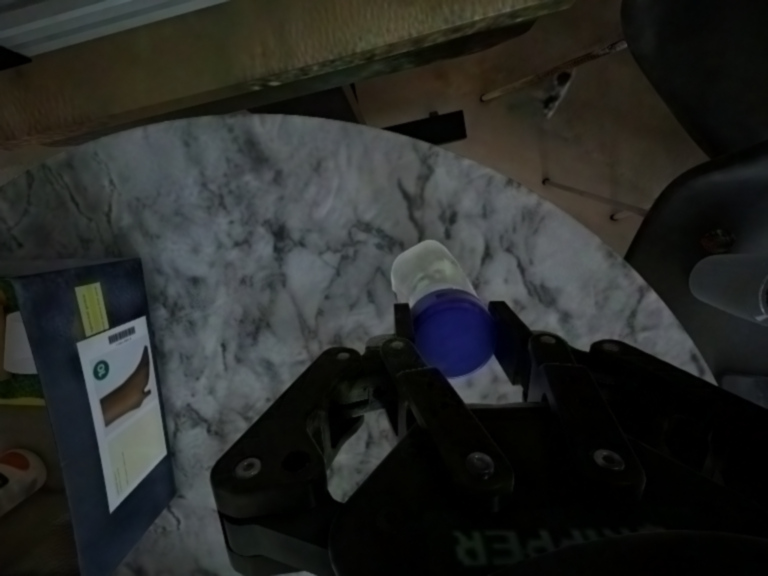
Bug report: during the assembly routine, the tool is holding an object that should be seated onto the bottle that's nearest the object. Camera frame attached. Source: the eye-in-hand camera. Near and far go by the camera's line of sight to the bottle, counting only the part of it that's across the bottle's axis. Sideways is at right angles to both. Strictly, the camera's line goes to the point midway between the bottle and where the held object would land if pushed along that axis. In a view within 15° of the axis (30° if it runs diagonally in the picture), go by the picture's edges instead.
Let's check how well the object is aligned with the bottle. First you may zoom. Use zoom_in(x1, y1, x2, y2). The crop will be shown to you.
zoom_in(380, 250, 530, 400)
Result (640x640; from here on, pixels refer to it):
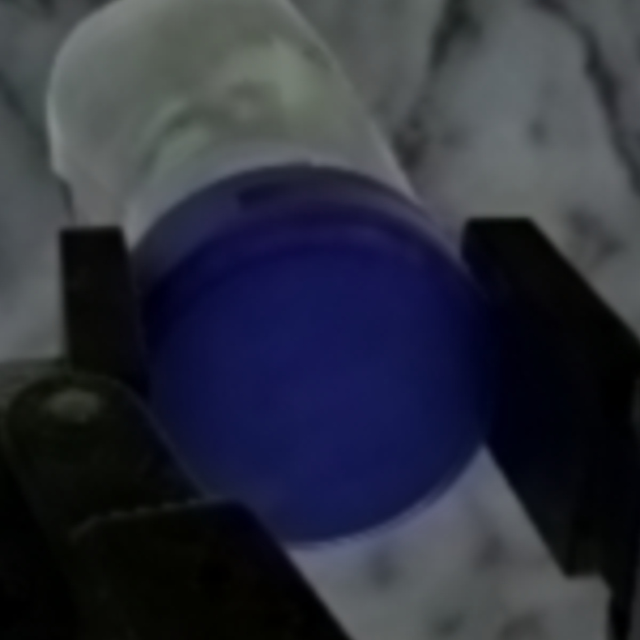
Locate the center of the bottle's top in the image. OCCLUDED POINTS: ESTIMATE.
(267, 285)
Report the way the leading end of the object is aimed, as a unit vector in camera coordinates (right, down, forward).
[-0.01, -0.37, 0.93]
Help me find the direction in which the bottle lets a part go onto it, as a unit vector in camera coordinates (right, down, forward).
[0.06, -0.19, 0.98]
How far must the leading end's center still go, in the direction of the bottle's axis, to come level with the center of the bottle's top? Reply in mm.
35 mm
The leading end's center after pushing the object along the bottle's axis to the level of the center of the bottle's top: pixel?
(255, 246)
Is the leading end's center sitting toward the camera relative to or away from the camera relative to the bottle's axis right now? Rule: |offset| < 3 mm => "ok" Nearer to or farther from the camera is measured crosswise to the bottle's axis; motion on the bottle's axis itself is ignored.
Toward
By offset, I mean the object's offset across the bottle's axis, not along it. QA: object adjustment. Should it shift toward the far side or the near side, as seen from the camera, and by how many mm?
Far side, 6 mm
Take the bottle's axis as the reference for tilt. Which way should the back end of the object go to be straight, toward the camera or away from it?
Toward the camera, by 11.0°.
